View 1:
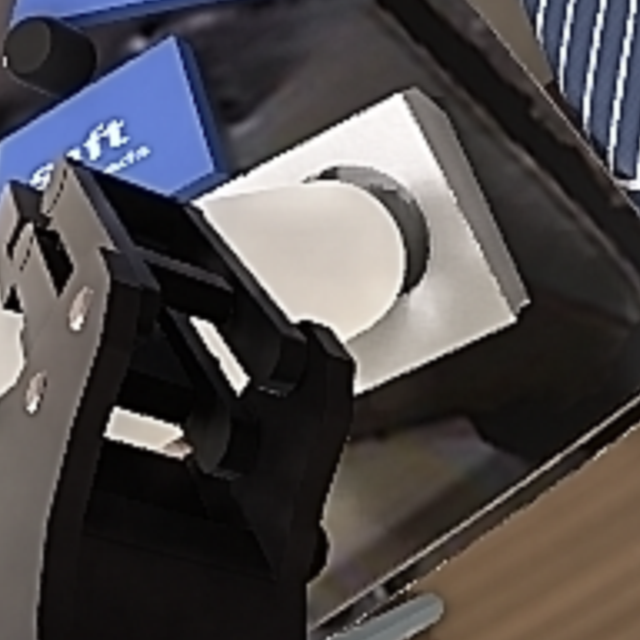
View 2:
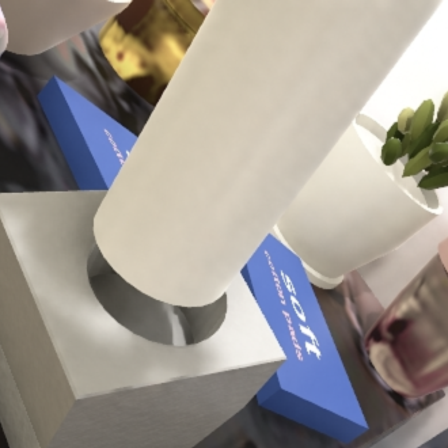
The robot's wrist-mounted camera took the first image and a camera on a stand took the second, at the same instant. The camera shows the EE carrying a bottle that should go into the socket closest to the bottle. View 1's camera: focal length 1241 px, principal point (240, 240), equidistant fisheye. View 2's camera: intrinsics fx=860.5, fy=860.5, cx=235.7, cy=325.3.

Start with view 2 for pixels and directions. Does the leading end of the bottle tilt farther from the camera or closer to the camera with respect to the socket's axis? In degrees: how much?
6.3° closer
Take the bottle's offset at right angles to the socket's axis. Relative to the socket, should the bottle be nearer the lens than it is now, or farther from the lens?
Nearer
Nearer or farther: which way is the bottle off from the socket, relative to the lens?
Farther
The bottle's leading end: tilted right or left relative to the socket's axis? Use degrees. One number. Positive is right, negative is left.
-1.4
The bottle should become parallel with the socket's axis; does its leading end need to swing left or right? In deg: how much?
1.4° right
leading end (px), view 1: (328, 259)
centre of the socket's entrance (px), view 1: (351, 243)
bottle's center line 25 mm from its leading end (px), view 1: (297, 270)
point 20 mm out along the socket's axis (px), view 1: (335, 256)
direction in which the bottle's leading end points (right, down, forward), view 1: [0.37, -0.10, 0.92]
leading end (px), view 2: (163, 249)
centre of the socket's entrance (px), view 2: (159, 282)
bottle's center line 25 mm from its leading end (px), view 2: (205, 185)
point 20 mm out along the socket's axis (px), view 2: (187, 238)
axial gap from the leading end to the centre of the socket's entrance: 9 mm
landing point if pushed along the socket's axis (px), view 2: (151, 268)
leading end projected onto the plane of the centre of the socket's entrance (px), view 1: (335, 253)
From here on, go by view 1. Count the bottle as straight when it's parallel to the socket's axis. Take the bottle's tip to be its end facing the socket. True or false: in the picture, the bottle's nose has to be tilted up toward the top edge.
True
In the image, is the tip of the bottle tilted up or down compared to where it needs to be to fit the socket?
down
